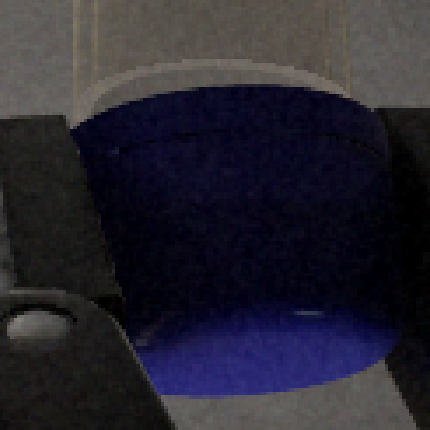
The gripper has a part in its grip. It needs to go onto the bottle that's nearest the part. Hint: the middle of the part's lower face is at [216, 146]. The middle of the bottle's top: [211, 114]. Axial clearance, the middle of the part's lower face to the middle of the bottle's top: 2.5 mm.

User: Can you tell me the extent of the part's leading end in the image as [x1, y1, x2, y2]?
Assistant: [52, 83, 384, 201]

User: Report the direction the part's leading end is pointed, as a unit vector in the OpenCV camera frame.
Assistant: [-0.03, -0.89, 0.46]

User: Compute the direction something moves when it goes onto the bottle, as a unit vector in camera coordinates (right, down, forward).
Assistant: [0.05, -0.89, 0.45]

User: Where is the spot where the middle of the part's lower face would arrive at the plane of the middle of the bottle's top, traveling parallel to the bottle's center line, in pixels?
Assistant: [216, 121]

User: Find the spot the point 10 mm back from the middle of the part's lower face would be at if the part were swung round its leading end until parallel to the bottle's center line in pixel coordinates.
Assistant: [219, 253]
